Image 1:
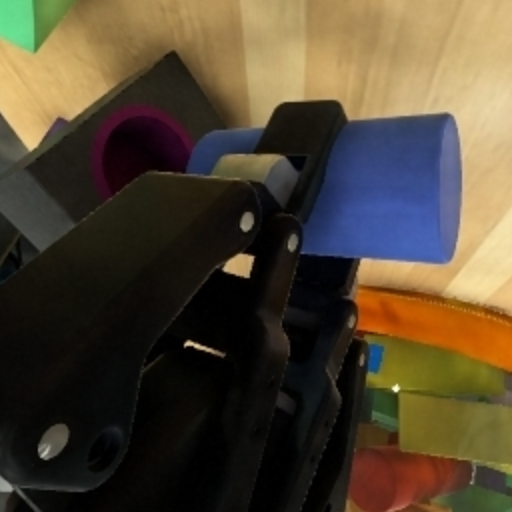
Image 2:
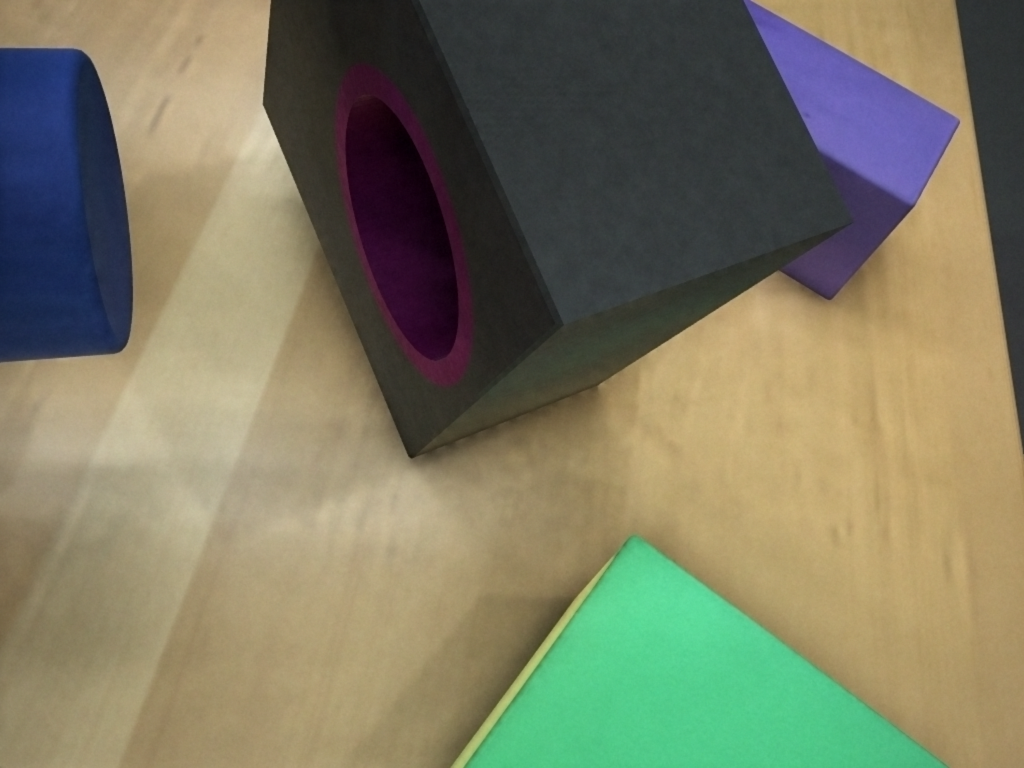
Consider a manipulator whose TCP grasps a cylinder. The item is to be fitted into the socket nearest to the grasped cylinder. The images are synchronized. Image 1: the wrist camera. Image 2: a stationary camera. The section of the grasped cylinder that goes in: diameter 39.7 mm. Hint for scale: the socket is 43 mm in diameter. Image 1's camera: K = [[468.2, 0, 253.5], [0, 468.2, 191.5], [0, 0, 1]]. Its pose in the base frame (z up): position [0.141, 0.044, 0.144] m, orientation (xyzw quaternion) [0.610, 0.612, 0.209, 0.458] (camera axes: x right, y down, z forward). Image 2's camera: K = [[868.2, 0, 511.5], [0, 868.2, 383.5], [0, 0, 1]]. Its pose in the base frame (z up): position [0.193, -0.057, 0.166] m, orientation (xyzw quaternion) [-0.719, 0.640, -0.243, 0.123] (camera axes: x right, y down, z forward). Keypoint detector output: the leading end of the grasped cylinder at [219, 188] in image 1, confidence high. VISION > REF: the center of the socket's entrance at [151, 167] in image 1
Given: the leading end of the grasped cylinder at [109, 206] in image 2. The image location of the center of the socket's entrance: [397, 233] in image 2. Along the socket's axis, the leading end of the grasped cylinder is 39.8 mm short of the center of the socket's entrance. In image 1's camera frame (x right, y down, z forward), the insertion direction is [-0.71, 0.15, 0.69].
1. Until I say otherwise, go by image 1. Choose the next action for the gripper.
Tilt the cylinder's tail end 12 degrees toward the top of the picture and 10 degrees toward the viewer, pivoting on its leading end. Move the cylinder 14.4 mm toward the top of the picture and 3.8 mm away from the viewer. Then push it straight in.
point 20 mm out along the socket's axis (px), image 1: [181, 158]
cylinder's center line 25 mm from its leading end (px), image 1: [283, 189]
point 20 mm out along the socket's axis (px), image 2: [277, 267]
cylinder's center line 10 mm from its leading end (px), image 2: [27, 208]
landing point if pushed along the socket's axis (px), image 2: [381, 142]
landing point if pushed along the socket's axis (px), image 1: [153, 204]
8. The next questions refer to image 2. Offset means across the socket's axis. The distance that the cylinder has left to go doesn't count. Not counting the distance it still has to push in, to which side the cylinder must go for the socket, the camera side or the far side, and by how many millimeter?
To the far side, 4.7 mm.
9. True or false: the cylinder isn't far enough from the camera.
True
